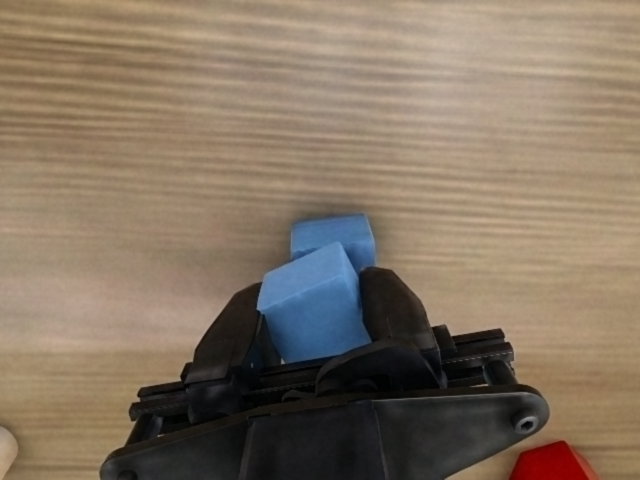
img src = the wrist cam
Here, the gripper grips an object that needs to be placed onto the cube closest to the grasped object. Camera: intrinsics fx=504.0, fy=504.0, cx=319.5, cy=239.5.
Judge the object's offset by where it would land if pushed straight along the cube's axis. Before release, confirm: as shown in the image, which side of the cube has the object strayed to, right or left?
Left
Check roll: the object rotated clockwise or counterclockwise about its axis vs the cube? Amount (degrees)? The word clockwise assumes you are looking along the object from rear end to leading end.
Counterclockwise, 21 degrees
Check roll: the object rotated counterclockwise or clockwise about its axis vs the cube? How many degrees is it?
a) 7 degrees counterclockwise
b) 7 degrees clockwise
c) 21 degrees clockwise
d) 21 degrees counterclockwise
d
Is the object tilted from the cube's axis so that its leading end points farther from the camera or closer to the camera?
Farther
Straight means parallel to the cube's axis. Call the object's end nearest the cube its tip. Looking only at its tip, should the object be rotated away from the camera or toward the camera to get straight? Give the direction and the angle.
Toward the camera, 3°
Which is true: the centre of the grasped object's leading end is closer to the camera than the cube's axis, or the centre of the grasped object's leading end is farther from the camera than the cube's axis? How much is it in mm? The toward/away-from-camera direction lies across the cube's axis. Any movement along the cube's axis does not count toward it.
Farther, 1 mm
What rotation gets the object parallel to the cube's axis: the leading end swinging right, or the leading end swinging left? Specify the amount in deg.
Left, 4 degrees
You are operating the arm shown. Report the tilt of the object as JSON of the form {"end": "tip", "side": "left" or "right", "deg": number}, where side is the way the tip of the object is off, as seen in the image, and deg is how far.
{"end": "tip", "side": "right", "deg": 4}
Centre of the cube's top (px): (336, 282)
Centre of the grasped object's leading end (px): (318, 290)
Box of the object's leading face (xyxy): [262, 239, 373, 337]
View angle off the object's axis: 27 degrees
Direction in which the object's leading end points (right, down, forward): [0.01, -0.36, 0.93]
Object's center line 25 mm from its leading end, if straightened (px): (323, 330)
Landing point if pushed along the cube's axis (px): (318, 286)
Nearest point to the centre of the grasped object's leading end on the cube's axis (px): (337, 286)
